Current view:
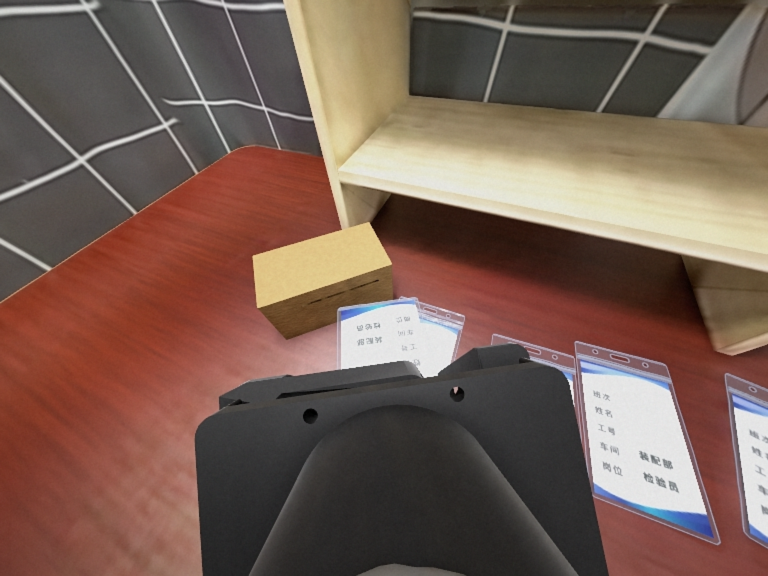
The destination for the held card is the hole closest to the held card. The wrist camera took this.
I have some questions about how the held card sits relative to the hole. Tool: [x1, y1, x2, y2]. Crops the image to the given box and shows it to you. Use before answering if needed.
[220, 210, 440, 430]
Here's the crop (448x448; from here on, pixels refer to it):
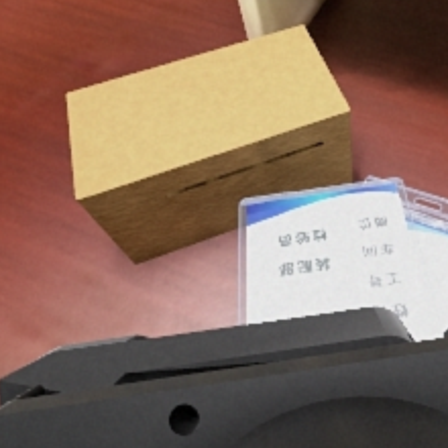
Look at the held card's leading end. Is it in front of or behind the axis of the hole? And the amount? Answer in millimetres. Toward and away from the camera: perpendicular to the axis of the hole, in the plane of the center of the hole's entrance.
4.9 mm behind
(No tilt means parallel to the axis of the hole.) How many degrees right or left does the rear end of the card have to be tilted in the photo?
14° right.
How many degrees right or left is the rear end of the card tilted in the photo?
14° left.
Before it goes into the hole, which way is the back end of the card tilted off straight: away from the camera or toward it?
The back end is tilted 6° toward the camera.
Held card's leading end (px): [320, 187]
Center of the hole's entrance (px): [246, 168]
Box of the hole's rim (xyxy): [166, 142, 323, 196]
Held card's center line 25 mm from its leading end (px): [327, 237]
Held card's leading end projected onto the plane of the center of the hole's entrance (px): [305, 152]
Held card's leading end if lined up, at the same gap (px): [259, 205]
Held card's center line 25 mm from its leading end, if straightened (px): [342, 236]
